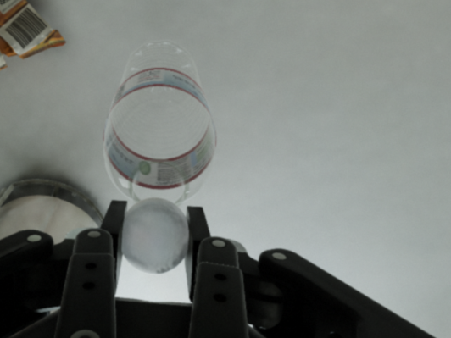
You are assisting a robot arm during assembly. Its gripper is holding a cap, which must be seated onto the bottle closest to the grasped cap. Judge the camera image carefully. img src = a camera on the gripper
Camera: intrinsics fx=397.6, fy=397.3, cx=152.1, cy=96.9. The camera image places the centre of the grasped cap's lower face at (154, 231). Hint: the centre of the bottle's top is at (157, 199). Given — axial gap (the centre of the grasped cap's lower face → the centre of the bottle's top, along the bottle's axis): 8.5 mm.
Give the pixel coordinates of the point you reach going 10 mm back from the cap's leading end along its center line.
(154, 239)
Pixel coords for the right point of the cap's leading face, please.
(188, 233)
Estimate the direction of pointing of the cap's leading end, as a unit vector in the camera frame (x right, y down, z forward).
[0.03, 0.01, 1.00]
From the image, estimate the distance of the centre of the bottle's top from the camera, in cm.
17.7 cm
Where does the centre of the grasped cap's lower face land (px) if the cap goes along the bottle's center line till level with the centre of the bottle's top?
(155, 218)
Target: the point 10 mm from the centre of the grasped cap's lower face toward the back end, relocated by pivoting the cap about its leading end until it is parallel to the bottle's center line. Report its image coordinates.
(153, 247)
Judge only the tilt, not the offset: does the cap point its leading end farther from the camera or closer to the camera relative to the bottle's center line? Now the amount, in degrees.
20° farther
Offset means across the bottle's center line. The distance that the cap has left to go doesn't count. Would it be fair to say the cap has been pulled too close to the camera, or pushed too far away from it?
pushed
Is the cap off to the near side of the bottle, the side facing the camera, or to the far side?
far
